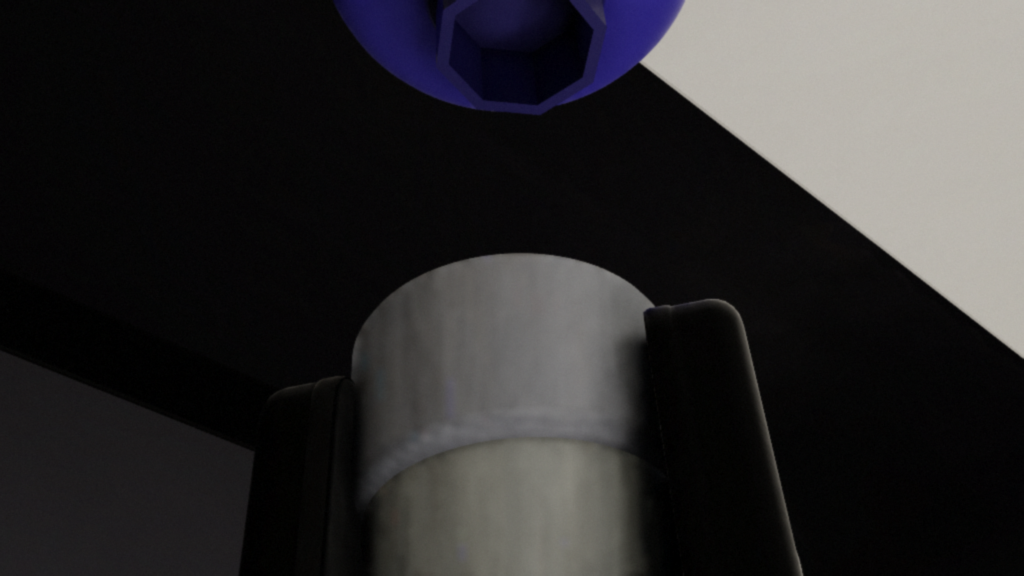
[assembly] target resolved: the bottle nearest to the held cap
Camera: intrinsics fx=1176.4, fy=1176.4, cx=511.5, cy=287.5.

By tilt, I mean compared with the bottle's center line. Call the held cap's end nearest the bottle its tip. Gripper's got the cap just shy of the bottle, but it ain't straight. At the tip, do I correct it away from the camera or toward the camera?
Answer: Away
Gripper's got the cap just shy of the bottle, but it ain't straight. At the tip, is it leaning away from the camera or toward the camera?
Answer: Toward
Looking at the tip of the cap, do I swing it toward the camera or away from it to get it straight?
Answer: Away
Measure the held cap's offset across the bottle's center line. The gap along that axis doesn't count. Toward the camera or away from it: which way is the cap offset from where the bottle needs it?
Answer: Toward
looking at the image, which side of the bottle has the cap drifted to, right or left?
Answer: left
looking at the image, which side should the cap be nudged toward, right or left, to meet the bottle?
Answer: right
